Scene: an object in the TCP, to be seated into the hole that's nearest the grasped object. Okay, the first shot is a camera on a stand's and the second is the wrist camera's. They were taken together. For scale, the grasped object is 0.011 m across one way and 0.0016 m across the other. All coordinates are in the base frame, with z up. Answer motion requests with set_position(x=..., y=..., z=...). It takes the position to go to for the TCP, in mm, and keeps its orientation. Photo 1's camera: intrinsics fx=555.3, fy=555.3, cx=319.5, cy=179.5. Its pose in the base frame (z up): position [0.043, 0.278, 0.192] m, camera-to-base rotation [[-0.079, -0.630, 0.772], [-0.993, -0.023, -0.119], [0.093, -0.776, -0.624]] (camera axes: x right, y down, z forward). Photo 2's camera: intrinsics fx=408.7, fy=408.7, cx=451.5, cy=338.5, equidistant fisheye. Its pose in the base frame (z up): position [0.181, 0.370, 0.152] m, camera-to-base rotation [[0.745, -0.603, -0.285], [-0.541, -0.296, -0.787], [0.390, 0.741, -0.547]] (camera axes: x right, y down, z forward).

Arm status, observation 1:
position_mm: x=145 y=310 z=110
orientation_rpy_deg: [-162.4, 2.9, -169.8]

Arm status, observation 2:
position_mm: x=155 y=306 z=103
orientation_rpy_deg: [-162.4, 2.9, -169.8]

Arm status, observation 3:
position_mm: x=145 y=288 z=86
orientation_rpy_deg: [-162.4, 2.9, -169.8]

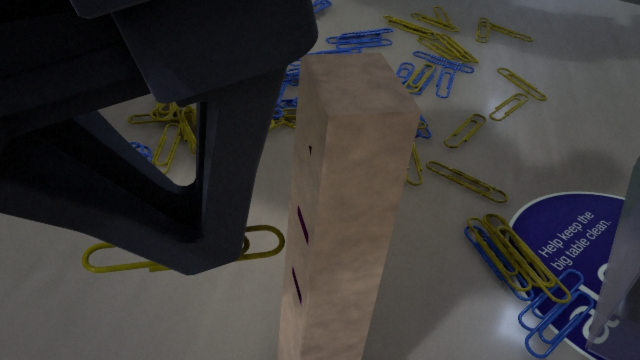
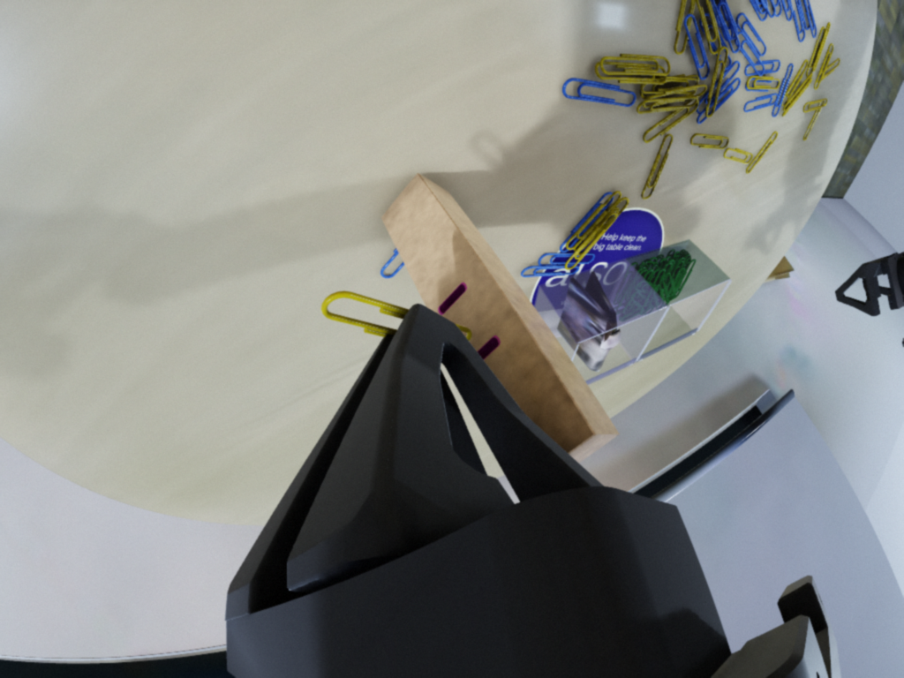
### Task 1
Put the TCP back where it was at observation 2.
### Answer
set_position(x=155, y=306, z=103)
